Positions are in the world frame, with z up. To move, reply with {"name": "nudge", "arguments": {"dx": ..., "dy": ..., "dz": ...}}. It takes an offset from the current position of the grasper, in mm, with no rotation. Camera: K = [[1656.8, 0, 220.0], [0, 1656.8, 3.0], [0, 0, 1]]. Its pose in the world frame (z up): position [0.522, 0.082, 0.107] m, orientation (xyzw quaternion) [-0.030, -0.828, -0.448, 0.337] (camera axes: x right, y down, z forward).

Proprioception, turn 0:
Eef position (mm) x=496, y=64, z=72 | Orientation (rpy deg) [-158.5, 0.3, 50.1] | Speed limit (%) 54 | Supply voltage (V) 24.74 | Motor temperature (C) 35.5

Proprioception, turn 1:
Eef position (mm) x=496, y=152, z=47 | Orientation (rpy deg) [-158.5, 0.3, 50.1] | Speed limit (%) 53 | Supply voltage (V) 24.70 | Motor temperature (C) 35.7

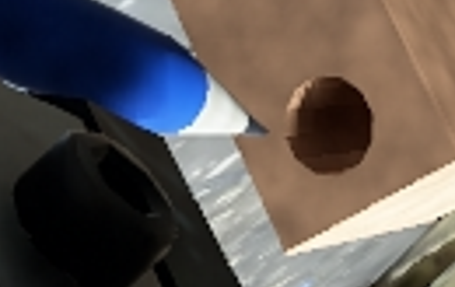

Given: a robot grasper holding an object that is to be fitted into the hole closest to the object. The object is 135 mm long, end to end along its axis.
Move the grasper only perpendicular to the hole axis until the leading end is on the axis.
{"name": "nudge", "arguments": {"dx": 0, "dy": 0, "dz": 0}}
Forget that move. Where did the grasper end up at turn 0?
x=496, y=64, z=72
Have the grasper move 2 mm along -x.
{"name": "nudge", "arguments": {"dx": -2, "dy": 0, "dz": 0}}
